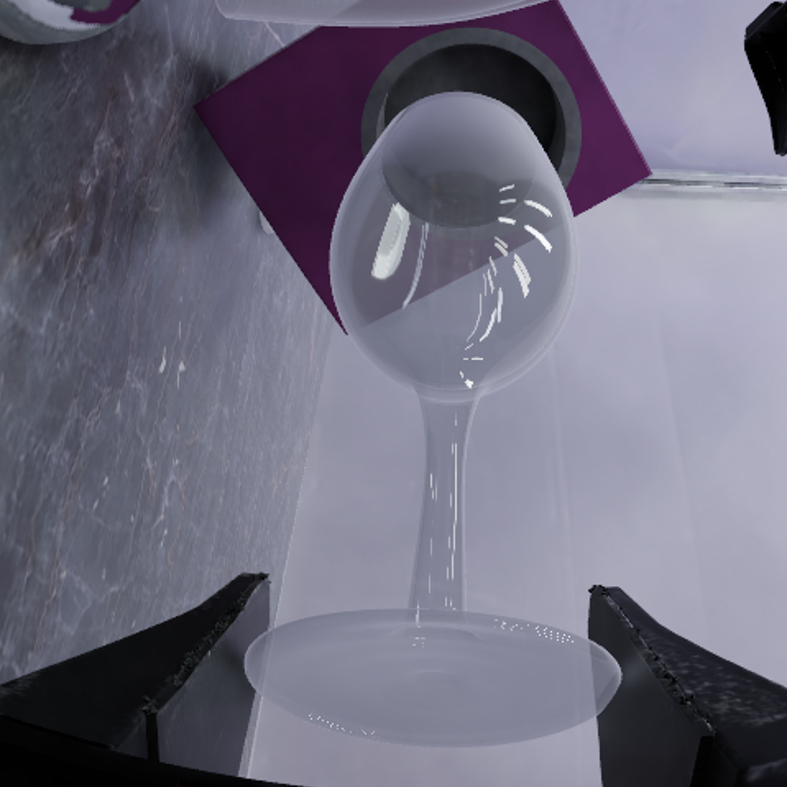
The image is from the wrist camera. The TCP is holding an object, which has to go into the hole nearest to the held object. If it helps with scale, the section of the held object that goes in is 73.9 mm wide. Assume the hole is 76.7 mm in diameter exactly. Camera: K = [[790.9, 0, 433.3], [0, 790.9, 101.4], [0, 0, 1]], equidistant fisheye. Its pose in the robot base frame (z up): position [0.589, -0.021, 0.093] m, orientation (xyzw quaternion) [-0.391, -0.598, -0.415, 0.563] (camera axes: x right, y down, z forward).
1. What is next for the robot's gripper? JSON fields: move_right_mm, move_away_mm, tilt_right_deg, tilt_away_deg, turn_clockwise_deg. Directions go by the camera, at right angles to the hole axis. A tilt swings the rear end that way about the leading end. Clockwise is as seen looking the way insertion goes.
{"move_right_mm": 5.1, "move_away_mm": -3.3, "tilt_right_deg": 1, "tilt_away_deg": -14, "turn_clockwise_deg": 0}
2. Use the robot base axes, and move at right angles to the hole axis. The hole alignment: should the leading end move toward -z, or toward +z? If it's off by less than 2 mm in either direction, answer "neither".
+z
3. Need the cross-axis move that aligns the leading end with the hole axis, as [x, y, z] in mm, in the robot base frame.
[-3.1, -2.0, 4.8]
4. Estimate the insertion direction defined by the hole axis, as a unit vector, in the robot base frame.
[-0.55, 0.84, 0.00]
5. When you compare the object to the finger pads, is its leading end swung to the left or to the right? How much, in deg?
Right, 1°
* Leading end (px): (458, 164)
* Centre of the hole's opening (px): (471, 137)
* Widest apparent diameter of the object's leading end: 165 px
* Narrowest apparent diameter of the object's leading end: 140 px
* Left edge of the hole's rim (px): (376, 139)
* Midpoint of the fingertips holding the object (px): (429, 645)
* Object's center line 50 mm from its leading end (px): (455, 245)
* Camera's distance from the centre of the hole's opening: 31.9 cm
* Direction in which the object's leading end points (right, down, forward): [0.05, -0.45, 0.89]
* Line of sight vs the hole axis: 15°
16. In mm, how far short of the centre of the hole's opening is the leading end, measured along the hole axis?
Can't tell exactly from this far: about 5 to 38 mm. A closer look would settle it.
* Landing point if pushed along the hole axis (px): (458, 145)
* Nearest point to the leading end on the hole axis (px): (472, 156)
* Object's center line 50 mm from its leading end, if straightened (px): (458, 212)
